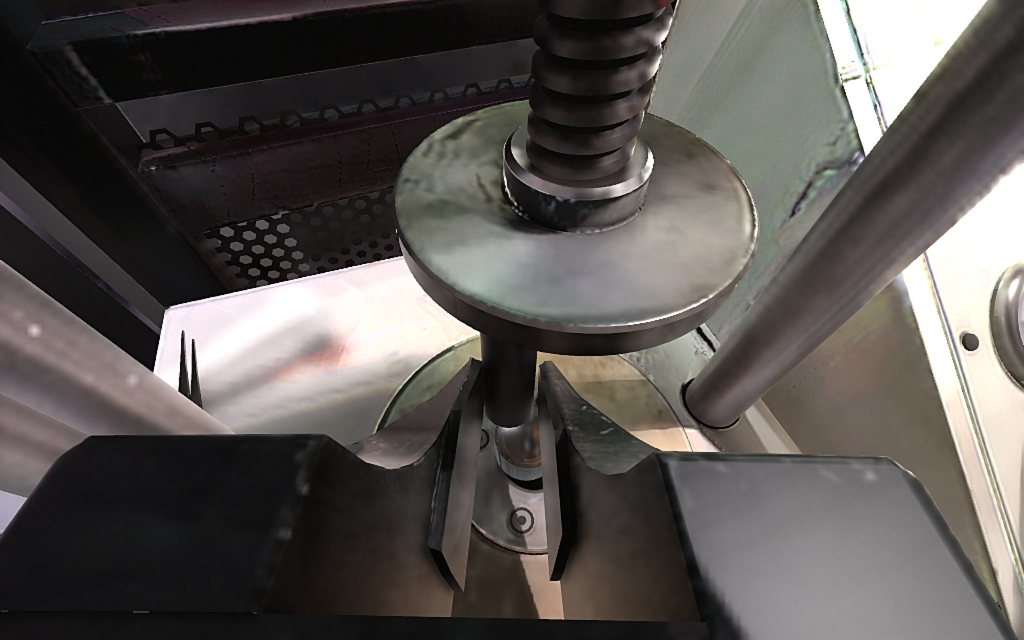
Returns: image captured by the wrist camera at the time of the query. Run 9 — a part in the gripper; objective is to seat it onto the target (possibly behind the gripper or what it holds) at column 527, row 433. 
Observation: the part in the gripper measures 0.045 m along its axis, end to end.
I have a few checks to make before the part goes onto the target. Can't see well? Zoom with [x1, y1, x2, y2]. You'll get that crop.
[440, 310, 630, 500]
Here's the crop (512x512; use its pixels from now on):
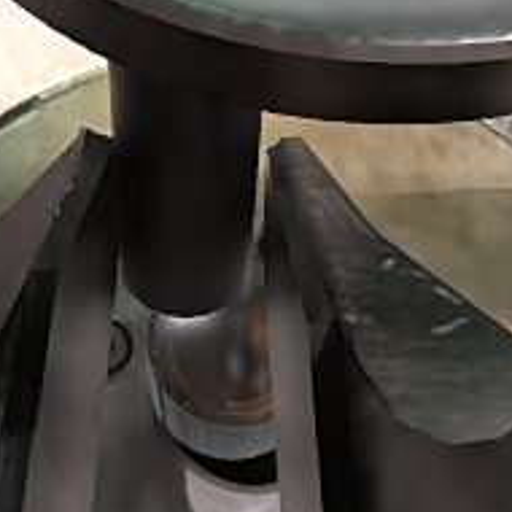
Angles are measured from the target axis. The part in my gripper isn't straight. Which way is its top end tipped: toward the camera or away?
Away from the camera.
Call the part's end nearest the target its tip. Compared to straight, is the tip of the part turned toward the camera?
Yes
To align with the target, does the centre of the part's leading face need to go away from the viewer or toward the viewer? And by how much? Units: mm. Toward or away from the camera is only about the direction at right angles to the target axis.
7.4 mm toward
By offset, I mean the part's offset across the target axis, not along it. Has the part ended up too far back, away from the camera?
Yes
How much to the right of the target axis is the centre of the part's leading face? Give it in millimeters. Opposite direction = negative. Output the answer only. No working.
-7.5
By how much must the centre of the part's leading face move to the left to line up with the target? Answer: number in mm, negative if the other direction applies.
-7.5
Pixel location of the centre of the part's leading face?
(185, 264)
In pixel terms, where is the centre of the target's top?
(235, 331)
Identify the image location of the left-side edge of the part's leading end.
(119, 259)
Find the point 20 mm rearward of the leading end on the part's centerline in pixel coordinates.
(186, 170)
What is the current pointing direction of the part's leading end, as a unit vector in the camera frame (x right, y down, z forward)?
[-0.01, 0.73, 0.68]
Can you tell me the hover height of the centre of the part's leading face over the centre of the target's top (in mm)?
4.3
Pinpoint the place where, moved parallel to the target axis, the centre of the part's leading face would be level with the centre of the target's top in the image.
(184, 277)
